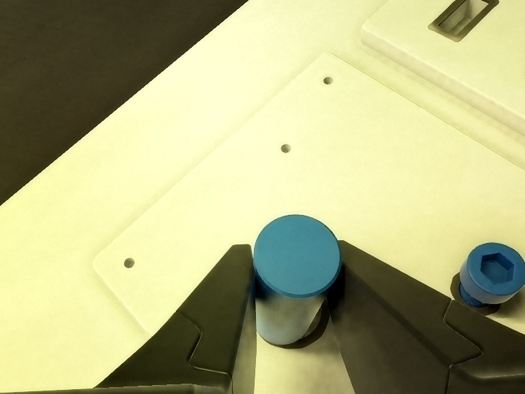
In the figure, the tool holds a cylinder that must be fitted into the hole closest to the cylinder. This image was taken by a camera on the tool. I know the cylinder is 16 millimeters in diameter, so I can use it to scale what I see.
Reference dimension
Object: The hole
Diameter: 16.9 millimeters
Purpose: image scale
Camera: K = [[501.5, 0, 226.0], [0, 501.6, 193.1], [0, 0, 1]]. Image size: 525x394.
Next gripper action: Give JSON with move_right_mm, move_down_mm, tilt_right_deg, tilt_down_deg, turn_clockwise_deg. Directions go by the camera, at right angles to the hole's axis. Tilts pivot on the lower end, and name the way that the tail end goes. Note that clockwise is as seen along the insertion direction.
{"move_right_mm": 2.4, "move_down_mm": -2.2, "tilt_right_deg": -8, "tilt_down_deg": -1, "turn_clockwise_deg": 0}
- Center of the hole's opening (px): (289,308)
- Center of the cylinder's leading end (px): (280,314)
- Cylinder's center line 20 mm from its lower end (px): (286,295)
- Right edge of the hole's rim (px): (321,307)
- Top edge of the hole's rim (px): (288,278)
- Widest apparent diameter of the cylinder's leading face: 61 px
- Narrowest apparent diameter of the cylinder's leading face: 58 px
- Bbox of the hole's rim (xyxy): [259, 279, 321, 340]
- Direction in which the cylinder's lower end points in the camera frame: [0.03, 0.44, 0.90]
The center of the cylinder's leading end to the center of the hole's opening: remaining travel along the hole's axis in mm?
Unclear from nearly end-on: probably 0 to 11 mm. A look from the side would settle it.
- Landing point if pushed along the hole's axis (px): (281,317)
